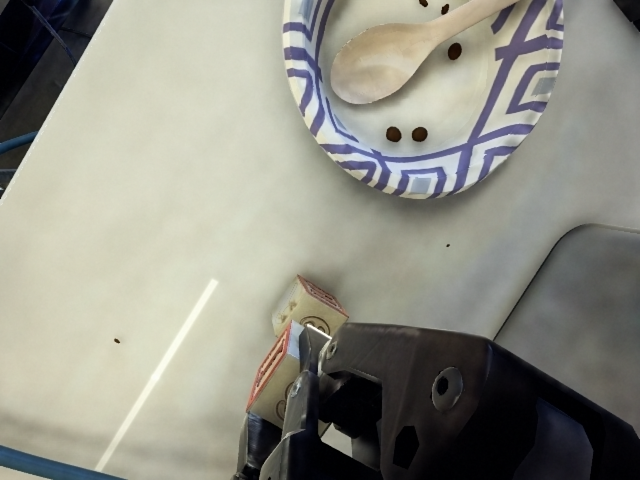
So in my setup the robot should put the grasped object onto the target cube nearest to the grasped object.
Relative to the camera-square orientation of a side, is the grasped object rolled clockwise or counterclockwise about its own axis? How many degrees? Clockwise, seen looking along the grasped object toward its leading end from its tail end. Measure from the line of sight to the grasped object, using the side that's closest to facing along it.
31° clockwise

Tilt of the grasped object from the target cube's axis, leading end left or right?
Right

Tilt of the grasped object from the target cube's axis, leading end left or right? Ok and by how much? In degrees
10° right

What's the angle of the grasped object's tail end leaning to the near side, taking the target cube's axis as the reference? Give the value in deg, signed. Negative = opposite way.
5

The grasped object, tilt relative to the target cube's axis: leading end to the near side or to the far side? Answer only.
Far side

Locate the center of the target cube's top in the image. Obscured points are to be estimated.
(313, 326)

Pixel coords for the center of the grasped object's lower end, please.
(302, 361)

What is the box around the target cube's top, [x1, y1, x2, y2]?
[274, 290, 350, 360]

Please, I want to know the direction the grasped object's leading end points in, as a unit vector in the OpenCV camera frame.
[-0.02, -0.18, 0.98]

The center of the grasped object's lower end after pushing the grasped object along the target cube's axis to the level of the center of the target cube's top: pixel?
(292, 329)
